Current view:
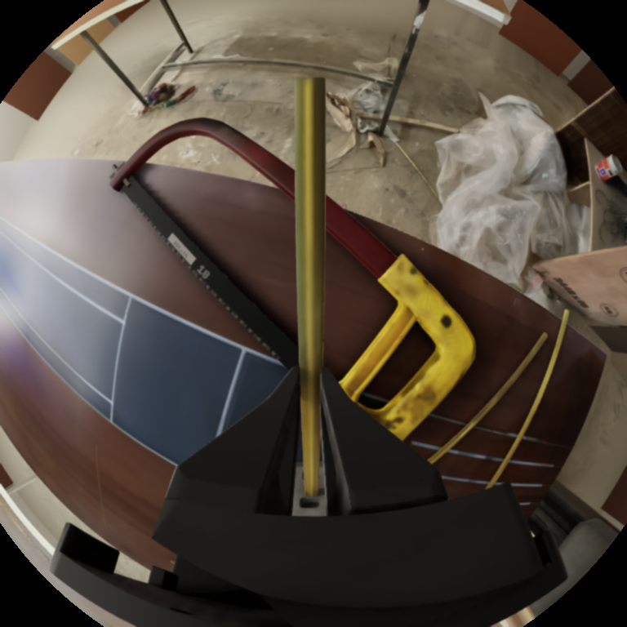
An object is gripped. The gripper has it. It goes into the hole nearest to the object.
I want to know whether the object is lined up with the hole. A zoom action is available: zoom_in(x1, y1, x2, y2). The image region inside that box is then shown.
zoom_in(270, 430, 370, 530)
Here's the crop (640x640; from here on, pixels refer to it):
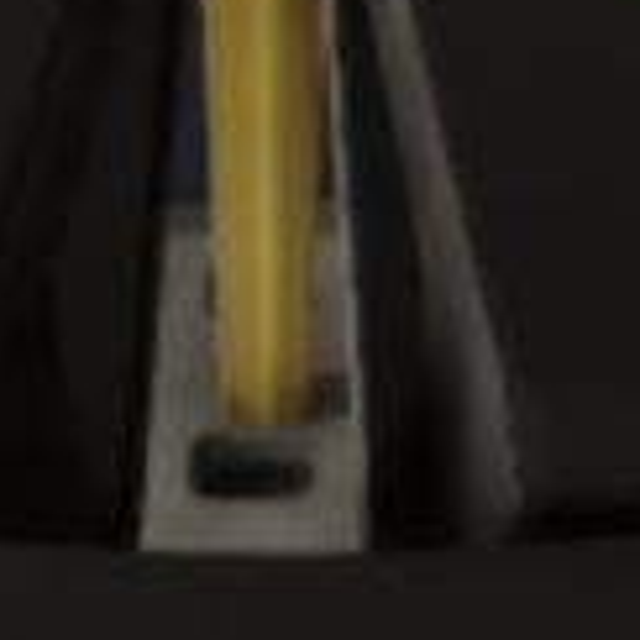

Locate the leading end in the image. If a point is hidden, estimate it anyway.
(263, 407)

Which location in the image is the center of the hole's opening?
(251, 464)

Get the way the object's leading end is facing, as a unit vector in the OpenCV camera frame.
[0.00, 0.90, 0.44]

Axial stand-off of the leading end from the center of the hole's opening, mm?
2 mm

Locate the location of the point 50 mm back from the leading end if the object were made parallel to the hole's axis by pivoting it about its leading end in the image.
(208, 200)

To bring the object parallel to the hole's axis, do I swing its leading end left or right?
Right

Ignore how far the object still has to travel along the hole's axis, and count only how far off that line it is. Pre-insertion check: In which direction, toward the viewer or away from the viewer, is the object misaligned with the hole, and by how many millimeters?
Away from the viewer, 6 mm

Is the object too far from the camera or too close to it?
Too far from the camera, by 6 mm.

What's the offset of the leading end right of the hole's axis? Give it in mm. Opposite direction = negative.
3

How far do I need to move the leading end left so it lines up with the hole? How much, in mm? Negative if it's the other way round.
3

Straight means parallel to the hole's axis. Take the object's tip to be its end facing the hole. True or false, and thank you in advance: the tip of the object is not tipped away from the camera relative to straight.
False

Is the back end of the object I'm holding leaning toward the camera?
Yes.

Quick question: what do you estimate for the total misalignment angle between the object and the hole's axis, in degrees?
6 degrees
